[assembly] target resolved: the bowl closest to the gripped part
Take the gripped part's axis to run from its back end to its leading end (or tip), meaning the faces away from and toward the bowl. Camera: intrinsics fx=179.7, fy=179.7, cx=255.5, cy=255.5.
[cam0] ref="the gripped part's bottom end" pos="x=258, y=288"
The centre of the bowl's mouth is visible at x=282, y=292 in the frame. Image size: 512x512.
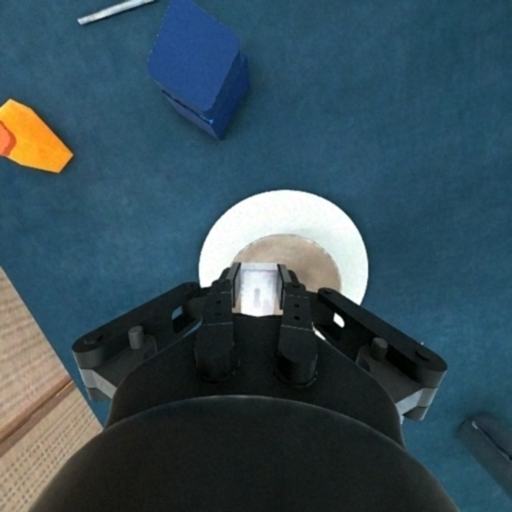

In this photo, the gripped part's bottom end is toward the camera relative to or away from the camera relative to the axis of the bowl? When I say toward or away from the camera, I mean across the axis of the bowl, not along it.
toward
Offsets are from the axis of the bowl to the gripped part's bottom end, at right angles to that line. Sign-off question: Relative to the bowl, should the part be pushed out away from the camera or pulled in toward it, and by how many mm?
Out away from the camera, 11.4 mm
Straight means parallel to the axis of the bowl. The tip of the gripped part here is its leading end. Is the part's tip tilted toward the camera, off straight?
Yes.
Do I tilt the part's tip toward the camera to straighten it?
No.
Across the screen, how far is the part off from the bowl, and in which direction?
22.9 mm to the left
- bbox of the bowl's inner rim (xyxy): [225, 236, 339, 341]
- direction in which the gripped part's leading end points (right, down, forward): [0.04, -0.46, 0.89]
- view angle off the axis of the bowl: 25.5°
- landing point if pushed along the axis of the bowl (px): x=258, y=284
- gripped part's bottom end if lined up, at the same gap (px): x=283, y=298
